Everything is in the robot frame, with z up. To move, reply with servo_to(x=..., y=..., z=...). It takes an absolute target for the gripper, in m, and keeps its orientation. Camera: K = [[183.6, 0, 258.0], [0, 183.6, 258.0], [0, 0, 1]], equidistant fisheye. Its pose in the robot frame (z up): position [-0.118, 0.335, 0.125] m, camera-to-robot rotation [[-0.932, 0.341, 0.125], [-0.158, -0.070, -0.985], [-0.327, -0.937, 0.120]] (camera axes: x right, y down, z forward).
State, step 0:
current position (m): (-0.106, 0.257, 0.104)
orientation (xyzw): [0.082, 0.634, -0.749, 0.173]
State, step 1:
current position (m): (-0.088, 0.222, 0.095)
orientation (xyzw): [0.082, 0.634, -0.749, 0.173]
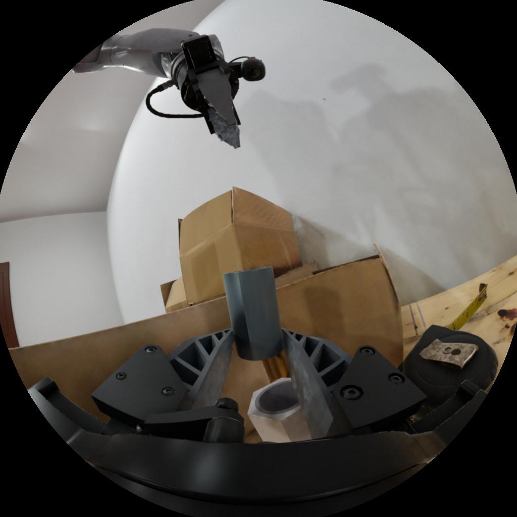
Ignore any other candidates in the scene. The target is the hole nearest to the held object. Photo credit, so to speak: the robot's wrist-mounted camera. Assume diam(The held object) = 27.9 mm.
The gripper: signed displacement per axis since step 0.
(0.018, -0.035, -0.009)
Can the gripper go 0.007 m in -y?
servo_to(x=-0.088, y=0.215, z=0.095)
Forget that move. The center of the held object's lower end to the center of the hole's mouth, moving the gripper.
servo_to(x=-0.090, y=0.226, z=0.060)
